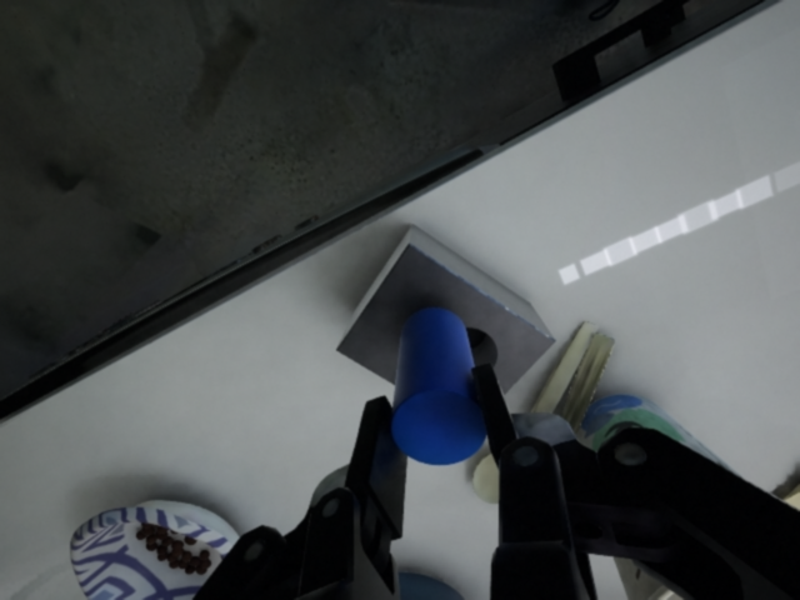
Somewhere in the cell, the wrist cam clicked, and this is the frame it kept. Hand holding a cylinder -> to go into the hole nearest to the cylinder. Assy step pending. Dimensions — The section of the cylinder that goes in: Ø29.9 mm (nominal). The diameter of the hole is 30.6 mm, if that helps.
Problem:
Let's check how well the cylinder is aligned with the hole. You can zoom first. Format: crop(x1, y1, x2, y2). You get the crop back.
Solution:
crop(260, 120, 560, 420)
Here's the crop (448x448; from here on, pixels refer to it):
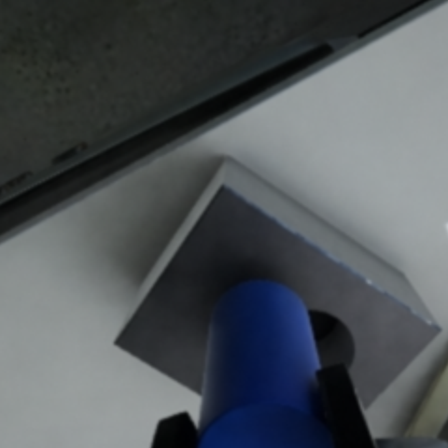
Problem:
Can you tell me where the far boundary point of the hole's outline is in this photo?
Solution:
(311, 391)
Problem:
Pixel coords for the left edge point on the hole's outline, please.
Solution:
(261, 356)
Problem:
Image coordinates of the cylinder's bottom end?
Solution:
(259, 324)
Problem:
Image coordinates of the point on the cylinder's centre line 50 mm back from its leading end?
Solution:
(264, 433)
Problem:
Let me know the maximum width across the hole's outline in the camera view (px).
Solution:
94 px
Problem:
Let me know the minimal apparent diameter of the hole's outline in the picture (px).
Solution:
81 px
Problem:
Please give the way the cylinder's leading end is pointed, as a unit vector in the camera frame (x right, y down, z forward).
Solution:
[0.06, -0.39, 0.92]
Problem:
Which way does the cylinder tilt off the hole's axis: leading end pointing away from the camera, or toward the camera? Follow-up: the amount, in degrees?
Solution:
Toward, 1 deg
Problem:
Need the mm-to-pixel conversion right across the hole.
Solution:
3.1
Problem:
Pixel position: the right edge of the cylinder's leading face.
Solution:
(309, 319)
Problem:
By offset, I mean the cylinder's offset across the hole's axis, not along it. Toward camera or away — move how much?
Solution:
17.6 mm away from the camera.
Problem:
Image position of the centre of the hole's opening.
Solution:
(307, 351)
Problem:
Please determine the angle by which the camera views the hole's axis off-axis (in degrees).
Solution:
30 deg
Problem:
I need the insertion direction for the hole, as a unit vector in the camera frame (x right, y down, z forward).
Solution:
[0.07, -0.37, 0.93]
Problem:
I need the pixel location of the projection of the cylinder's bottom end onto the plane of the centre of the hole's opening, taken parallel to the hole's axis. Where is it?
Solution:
(258, 308)
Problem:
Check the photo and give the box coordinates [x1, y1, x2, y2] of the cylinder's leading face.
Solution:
[210, 279, 308, 365]
